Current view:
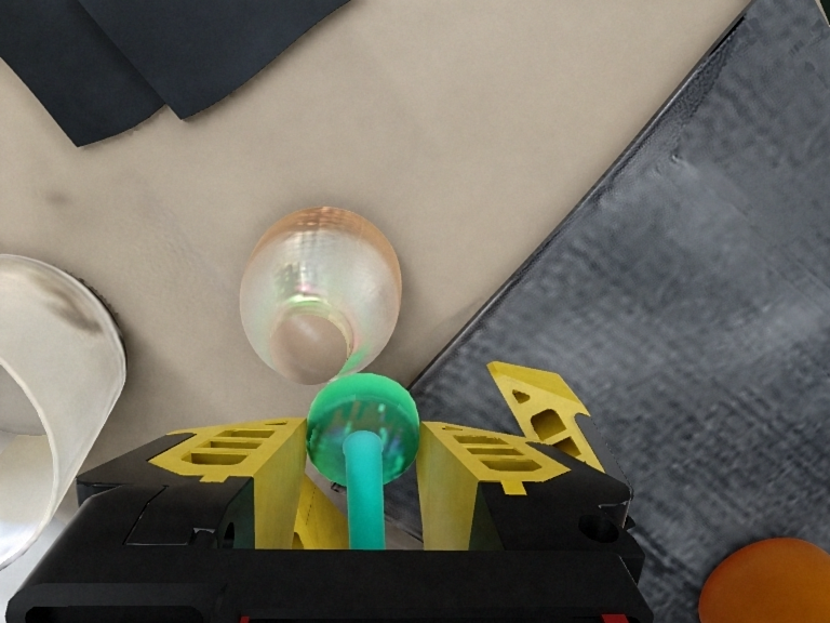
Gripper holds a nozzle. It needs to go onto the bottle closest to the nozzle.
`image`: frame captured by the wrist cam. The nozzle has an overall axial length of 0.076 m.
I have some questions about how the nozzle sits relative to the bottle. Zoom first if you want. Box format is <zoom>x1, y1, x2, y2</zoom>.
<zoom>130, 230, 510, 610</zoom>
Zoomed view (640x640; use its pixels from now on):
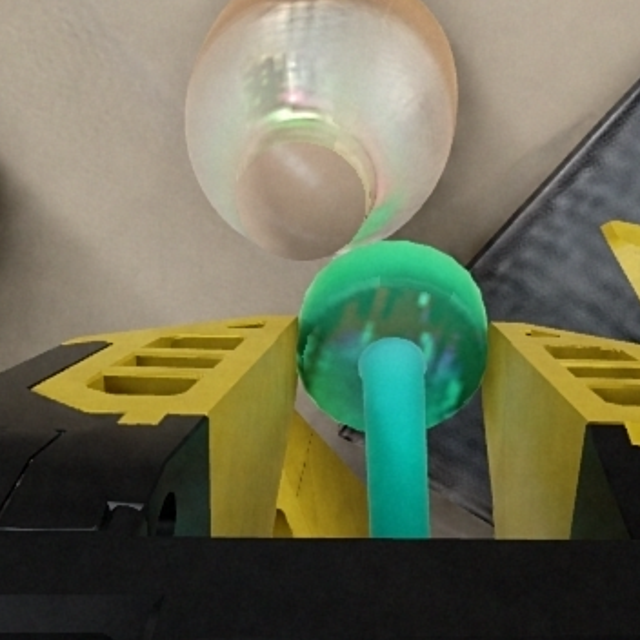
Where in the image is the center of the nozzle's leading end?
[393, 319]
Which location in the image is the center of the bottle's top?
[301, 203]
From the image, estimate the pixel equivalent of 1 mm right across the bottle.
5.4
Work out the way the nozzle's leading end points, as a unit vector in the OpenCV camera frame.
[-0.08, -0.39, 0.92]
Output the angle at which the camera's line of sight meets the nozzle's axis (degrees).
34°
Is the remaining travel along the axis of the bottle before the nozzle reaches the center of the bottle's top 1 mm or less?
no
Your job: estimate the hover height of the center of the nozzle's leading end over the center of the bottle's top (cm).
1.9 cm
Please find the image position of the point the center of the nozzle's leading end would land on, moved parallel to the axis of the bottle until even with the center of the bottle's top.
[392, 267]
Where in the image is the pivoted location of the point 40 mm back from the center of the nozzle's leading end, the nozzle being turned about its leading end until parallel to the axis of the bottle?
[396, 475]
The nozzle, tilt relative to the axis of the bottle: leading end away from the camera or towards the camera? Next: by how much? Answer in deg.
towards, 4°
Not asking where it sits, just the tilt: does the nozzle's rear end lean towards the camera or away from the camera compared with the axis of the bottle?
away
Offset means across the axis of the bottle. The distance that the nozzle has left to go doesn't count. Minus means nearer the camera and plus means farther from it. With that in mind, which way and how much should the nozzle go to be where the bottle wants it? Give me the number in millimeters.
-12 mm
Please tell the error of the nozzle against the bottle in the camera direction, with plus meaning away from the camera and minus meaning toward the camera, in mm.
+12 mm
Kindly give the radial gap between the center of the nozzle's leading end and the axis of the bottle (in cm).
2.2 cm
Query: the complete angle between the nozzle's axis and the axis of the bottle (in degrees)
4°
